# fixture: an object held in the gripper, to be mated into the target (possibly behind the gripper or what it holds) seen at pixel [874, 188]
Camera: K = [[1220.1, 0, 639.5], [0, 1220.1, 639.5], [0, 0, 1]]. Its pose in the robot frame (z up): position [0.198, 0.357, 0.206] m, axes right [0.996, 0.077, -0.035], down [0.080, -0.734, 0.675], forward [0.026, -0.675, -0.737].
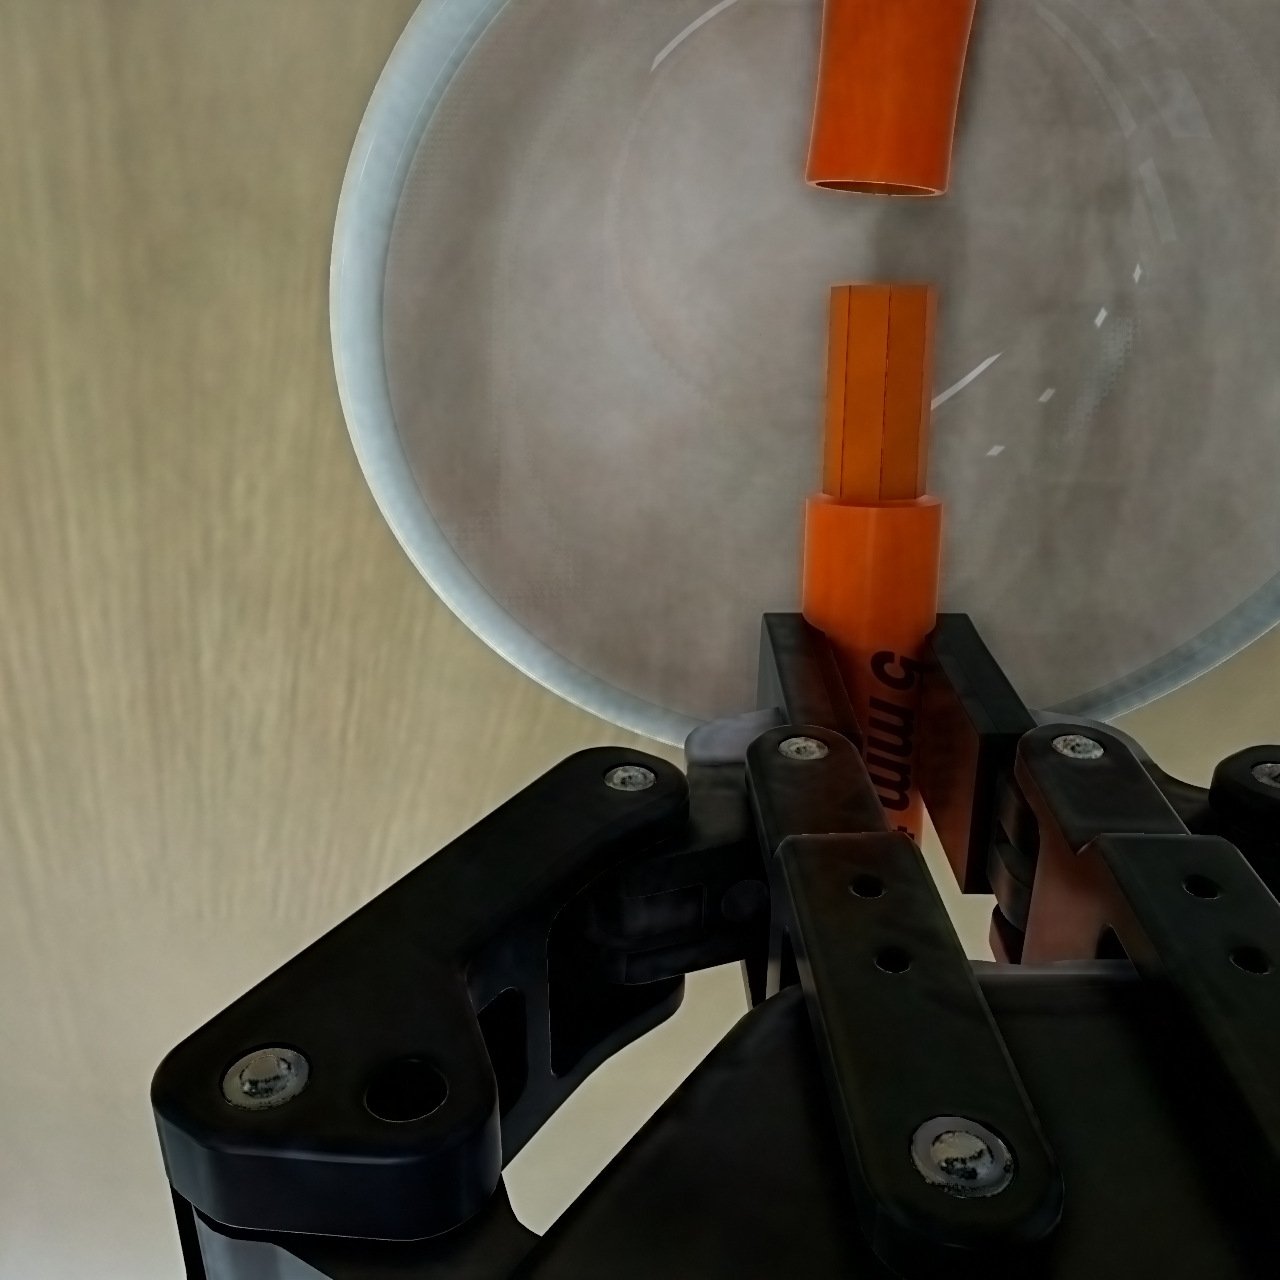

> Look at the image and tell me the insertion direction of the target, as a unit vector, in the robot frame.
[0.00, 0.90, -0.45]

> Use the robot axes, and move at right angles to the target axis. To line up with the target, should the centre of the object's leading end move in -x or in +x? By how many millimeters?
-x, 2.7 mm

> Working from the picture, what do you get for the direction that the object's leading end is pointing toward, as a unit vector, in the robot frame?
[-0.08, 0.87, -0.48]

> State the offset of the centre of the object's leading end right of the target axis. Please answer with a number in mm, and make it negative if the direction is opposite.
2.8

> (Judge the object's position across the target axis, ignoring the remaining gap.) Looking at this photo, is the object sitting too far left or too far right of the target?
It's sitting too far right.

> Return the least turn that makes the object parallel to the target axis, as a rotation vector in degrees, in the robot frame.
[2, -2, -4]

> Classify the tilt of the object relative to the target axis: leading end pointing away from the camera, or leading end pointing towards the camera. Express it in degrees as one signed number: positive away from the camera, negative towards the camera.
1

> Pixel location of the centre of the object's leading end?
[884, 286]

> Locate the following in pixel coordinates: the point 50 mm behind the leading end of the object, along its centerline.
[865, 665]

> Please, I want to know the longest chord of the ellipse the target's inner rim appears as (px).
120 px

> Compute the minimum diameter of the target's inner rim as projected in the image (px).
11 px

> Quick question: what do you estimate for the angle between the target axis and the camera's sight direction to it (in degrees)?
85°

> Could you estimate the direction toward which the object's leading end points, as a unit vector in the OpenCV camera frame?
[0.00, -0.97, -0.24]

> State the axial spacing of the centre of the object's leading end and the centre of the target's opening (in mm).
11.7 mm

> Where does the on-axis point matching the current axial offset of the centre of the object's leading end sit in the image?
[862, 285]

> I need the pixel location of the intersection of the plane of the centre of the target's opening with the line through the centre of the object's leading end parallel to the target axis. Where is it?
[897, 189]
